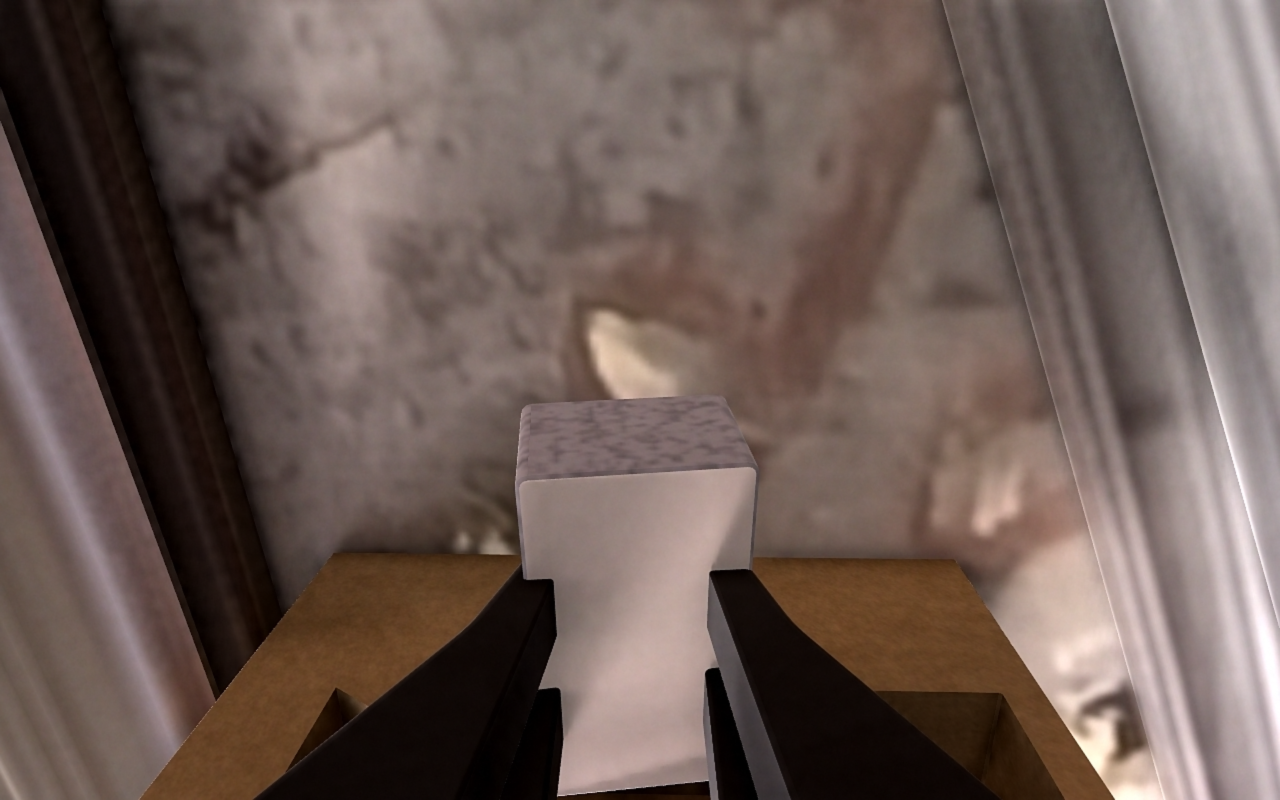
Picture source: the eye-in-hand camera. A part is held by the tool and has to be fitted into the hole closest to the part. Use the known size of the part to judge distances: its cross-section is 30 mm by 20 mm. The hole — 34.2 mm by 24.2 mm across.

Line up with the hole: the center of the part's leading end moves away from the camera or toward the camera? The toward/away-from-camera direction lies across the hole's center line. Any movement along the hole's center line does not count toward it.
away
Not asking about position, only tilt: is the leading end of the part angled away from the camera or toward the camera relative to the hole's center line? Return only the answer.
away
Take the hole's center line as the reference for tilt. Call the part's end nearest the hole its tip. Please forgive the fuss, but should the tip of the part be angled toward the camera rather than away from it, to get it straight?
Yes
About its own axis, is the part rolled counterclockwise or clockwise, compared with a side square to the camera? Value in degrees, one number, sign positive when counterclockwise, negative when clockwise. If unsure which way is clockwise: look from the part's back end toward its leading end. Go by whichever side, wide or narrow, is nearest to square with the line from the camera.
5
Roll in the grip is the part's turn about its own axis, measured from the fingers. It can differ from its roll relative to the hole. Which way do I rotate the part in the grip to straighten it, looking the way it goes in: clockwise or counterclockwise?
clockwise
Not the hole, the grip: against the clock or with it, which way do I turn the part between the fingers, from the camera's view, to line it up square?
with
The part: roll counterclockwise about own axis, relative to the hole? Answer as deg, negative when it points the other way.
8
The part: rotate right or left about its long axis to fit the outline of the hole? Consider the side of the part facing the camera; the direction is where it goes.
left
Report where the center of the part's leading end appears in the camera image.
(634, 734)
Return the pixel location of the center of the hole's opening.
(633, 735)
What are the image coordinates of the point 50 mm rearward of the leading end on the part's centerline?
(631, 481)
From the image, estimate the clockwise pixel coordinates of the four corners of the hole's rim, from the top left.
(548, 684), (725, 688), (736, 796), (525, 791)
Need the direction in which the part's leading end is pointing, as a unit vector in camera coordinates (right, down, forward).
[0.00, 0.90, 0.44]
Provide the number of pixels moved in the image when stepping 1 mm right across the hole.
5.6
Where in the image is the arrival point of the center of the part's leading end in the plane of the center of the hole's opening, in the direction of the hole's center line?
(635, 759)
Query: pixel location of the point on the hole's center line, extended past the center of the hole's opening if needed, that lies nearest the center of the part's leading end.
(633, 711)
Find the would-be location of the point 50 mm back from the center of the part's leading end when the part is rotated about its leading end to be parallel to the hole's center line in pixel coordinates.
(630, 464)
